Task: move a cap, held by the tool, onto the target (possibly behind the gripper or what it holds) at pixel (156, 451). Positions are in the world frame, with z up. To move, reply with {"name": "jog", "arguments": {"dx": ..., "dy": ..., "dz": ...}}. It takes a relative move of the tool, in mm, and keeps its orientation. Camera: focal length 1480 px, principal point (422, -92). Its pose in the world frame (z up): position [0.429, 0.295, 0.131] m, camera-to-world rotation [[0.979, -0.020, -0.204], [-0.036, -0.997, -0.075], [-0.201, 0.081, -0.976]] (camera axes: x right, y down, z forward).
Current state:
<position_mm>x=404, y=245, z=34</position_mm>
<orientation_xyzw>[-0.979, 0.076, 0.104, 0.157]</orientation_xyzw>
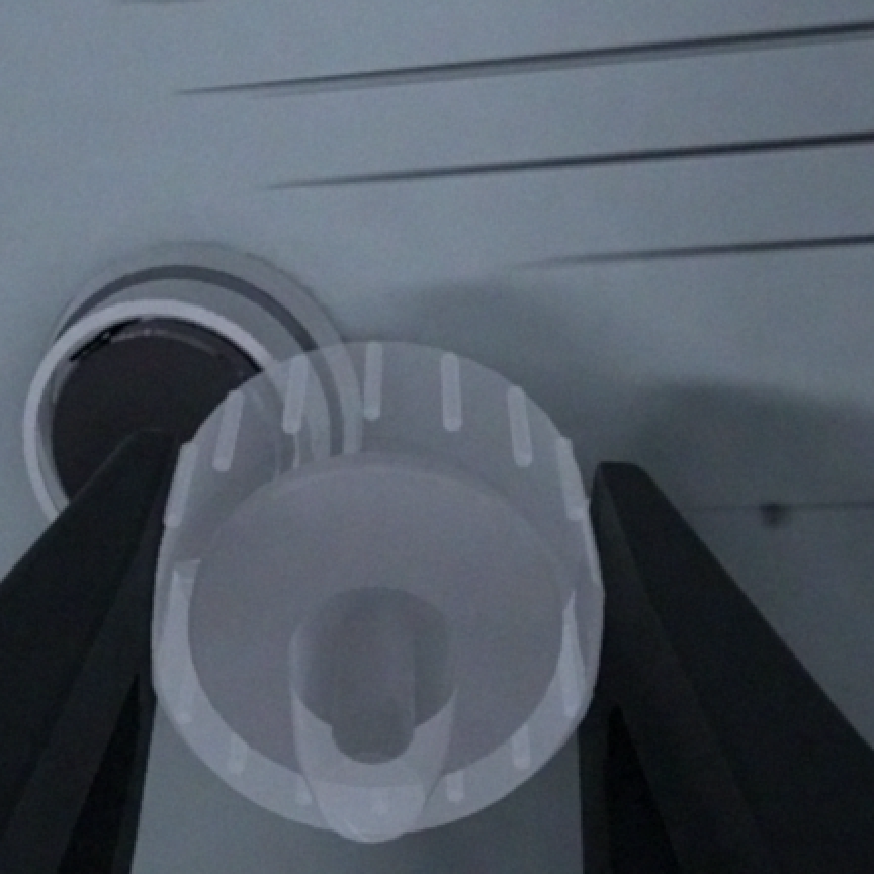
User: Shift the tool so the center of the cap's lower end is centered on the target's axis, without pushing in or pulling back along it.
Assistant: {"name": "jog", "arguments": {"dx": -22, "dy": -1, "dz": 0}}
